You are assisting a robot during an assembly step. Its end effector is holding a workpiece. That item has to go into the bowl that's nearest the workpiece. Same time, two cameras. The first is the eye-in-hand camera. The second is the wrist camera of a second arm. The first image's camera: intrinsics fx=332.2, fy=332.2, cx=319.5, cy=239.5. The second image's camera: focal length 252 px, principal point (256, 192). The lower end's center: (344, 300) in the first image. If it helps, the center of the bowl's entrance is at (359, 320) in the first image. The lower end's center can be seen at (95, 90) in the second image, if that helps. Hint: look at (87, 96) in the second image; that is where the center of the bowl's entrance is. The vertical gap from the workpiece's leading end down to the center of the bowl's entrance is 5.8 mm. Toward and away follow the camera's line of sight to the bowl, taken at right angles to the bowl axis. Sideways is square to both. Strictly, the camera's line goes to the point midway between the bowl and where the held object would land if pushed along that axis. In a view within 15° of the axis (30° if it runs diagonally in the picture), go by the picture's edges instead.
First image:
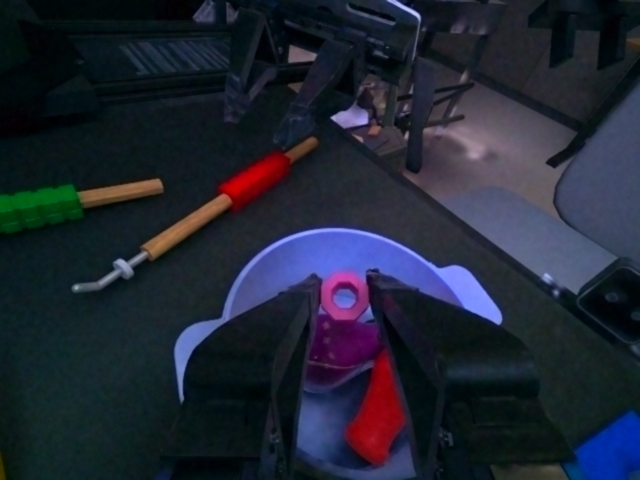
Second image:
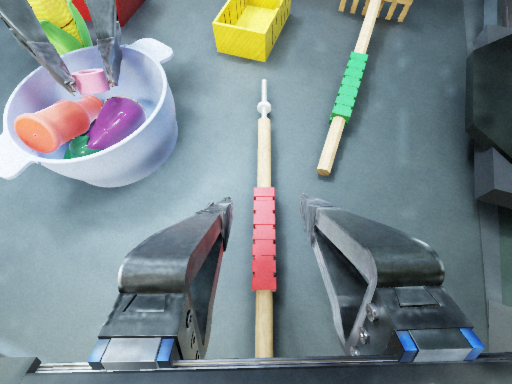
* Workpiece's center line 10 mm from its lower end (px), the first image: (344, 296)
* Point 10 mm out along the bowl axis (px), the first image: (365, 308)
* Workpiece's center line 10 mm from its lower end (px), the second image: (89, 76)
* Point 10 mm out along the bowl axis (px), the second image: (79, 85)
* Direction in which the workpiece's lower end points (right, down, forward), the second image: [0.05, 0.80, 0.60]
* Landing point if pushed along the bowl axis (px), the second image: (100, 96)
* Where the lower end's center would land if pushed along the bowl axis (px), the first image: (341, 307)
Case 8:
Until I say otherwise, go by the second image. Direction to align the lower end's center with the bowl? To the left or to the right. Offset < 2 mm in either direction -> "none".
Left
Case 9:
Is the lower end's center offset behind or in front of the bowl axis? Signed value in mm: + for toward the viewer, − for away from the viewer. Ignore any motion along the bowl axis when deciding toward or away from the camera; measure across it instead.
7
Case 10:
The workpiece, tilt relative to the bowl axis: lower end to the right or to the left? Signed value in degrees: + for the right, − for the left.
-17.6
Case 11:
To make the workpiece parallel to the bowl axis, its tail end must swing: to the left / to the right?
Left
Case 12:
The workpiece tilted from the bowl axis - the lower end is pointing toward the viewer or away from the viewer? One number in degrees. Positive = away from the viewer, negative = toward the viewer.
-22.6
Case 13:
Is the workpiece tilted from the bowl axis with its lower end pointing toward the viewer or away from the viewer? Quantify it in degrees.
Toward, 22.6 deg
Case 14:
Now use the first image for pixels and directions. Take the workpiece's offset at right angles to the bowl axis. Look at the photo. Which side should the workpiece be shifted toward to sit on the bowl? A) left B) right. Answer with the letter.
B
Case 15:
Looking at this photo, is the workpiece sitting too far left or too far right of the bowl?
It's sitting too far left.
